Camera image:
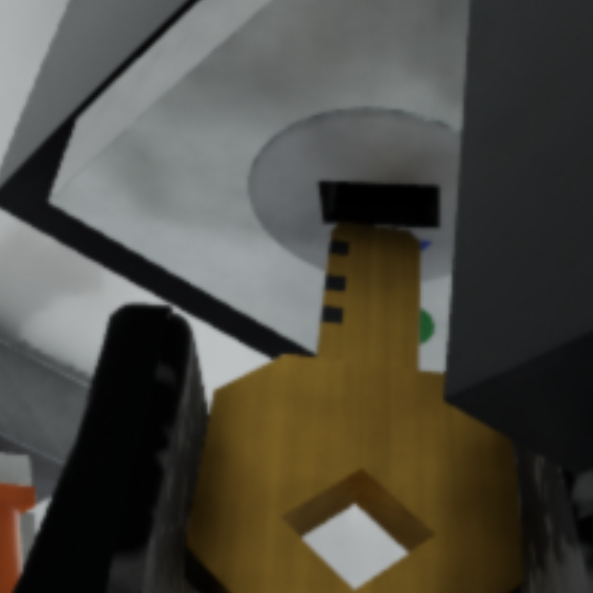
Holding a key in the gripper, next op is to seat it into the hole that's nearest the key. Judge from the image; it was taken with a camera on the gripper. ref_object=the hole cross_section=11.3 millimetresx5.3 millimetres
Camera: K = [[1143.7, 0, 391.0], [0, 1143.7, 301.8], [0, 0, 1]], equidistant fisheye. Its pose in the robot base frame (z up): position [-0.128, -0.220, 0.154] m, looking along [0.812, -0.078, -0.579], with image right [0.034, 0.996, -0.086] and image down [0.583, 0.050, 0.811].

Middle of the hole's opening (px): [379, 204]
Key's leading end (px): [374, 232]
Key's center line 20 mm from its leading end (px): [367, 352]
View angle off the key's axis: 37°
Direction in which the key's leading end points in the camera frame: [0.03, -0.64, 0.76]
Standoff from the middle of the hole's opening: 1.8 mm
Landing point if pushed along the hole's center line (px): [376, 220]
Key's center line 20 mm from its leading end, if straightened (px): [356, 383]

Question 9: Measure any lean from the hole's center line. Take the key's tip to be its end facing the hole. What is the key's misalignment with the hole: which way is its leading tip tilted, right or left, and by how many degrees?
Left, 2 degrees

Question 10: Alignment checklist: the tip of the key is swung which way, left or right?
left

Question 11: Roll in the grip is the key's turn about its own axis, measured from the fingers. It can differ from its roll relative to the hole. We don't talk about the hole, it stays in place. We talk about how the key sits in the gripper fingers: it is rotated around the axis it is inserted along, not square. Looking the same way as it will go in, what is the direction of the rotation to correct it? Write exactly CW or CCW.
CCW

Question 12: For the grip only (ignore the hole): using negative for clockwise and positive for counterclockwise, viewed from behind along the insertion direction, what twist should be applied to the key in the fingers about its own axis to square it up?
6°

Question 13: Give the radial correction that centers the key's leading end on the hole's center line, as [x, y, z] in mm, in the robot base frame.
[-2.7, 0.5, 0.0]

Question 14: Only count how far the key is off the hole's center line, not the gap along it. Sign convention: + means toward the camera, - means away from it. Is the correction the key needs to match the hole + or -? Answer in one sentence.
The correction is +.

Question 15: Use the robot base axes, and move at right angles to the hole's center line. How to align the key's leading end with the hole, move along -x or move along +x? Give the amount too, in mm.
2.7 mm -x

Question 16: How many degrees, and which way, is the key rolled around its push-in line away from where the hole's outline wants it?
9° clockwise.

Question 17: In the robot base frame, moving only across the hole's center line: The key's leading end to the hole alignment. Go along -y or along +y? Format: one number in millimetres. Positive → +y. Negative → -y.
0.5

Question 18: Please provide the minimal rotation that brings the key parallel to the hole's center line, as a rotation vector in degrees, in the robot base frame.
[4, 14, 0]

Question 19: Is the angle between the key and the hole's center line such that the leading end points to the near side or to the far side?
Far side

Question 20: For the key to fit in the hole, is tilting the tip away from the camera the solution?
No
